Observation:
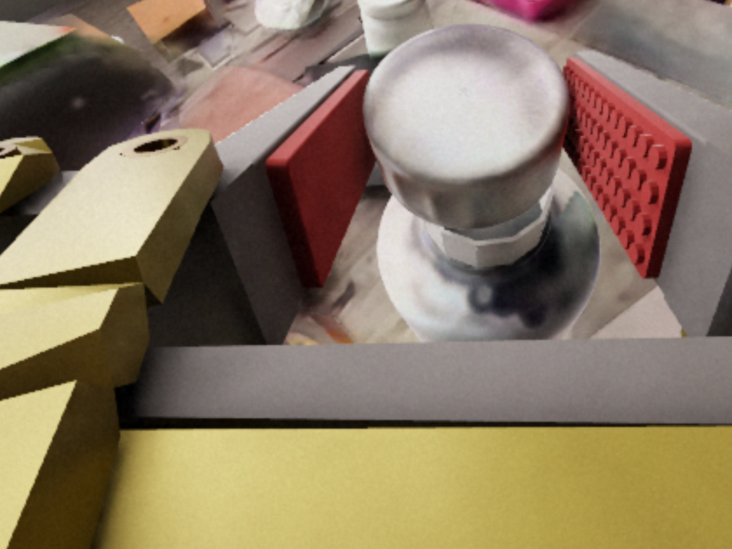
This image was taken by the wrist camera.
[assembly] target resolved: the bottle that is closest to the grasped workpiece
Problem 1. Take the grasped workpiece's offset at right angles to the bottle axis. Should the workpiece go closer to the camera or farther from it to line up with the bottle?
Farther
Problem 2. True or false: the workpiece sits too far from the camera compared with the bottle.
False
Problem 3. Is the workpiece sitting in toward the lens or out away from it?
in
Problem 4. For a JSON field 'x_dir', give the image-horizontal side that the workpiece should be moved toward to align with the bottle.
right
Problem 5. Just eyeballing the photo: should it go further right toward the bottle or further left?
It should go further right.
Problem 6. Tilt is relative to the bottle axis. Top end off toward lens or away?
toward
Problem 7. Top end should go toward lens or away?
away
